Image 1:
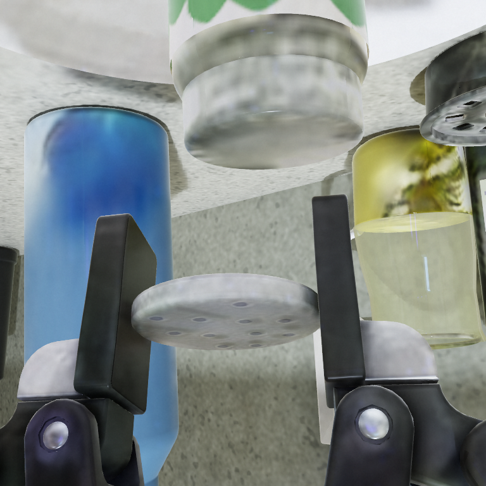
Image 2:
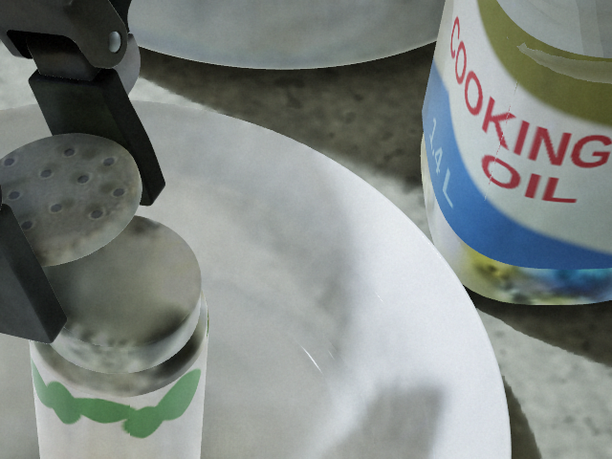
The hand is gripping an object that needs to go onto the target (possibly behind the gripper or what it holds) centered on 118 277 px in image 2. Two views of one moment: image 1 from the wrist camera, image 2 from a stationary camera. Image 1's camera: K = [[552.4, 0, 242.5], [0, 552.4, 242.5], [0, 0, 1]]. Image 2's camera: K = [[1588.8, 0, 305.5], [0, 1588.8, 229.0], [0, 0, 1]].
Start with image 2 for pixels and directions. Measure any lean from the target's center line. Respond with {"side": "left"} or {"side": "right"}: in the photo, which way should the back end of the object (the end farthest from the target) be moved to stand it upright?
{"side": "right"}
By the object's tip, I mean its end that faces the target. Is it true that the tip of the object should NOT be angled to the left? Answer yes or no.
no
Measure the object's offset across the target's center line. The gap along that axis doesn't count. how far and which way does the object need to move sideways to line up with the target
13 mm right
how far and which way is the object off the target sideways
13 mm left
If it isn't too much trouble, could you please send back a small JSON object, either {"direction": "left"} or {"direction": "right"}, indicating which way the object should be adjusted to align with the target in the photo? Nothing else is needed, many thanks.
{"direction": "right"}
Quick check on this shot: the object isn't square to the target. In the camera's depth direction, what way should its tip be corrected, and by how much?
Away from the camera, 10°
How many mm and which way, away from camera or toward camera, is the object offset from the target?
5 mm toward the camera.
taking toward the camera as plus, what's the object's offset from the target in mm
+5 mm
